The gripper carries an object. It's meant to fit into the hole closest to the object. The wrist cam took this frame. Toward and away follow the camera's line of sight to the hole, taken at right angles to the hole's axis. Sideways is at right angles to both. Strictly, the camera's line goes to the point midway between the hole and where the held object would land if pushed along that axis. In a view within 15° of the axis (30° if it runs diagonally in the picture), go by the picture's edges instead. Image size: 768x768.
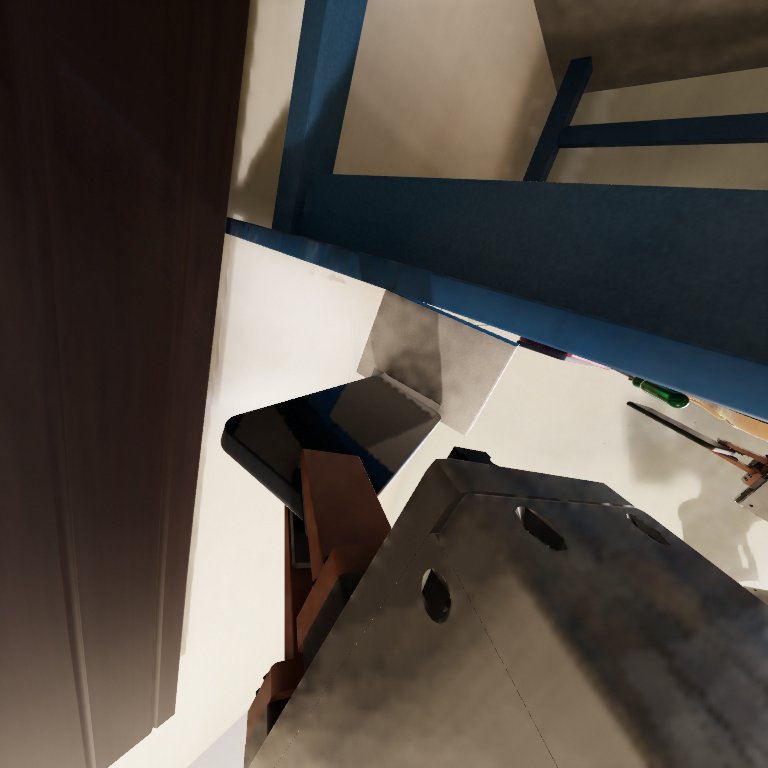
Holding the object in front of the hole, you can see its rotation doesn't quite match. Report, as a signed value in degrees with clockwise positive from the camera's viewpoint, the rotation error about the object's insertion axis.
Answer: +3 degrees

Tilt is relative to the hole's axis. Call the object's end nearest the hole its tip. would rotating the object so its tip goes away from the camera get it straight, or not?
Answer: no

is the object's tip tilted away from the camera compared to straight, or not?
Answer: yes

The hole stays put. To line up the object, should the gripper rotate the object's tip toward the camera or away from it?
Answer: Rotate the tip 4° toward the camera.

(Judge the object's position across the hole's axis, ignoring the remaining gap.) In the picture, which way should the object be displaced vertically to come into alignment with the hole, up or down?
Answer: Up

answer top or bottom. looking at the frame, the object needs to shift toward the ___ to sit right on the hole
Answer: top

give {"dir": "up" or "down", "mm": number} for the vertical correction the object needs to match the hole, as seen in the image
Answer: {"dir": "up", "mm": 8.7}
